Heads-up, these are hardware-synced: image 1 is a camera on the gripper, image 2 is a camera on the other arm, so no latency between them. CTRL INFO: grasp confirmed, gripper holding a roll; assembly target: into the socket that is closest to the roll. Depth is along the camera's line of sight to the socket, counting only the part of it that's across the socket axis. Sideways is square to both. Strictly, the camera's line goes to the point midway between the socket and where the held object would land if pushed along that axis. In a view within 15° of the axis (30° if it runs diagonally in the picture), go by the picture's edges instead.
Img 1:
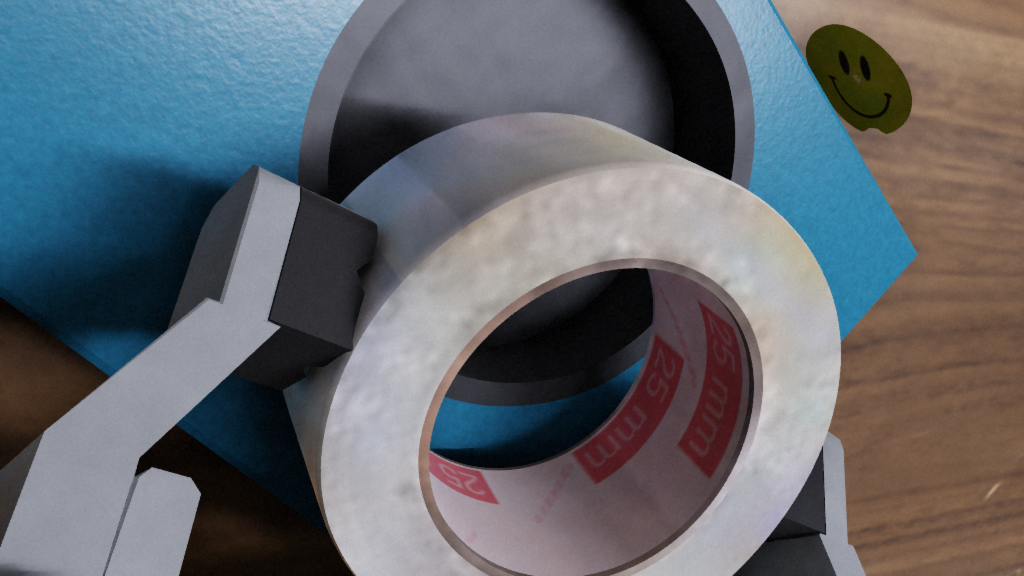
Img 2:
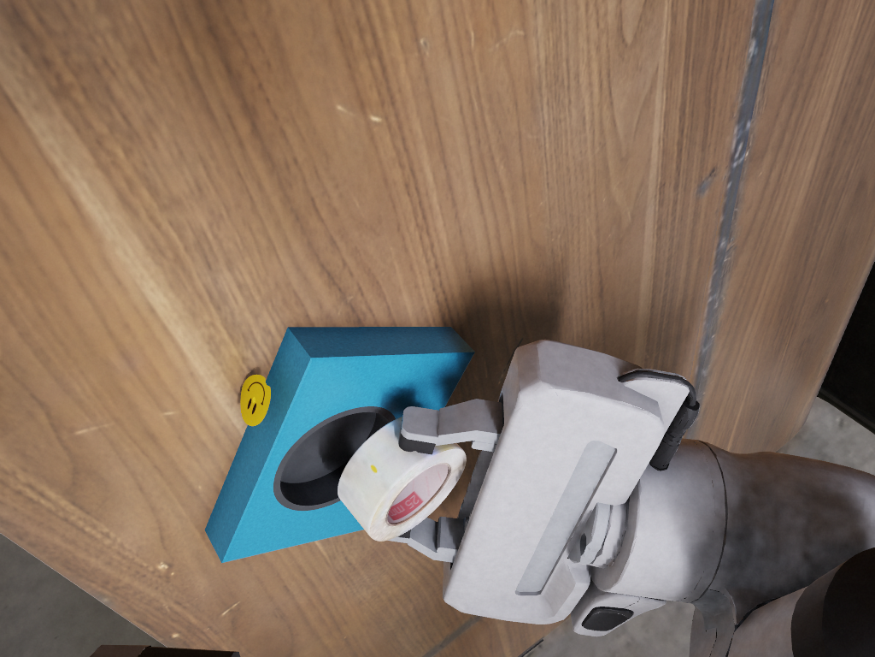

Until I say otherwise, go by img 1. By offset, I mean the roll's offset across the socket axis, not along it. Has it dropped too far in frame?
Yes
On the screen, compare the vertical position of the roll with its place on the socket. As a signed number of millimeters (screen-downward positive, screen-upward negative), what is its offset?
+24 mm
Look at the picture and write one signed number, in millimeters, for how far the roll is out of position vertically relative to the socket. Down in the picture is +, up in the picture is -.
+24 mm
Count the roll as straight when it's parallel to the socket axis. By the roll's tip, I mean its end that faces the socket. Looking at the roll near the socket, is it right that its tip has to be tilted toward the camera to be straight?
Yes
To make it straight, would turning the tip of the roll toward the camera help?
Yes
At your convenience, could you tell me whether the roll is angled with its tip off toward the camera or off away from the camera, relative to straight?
Away
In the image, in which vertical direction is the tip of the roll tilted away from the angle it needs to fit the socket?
Up
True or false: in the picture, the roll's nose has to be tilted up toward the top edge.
False
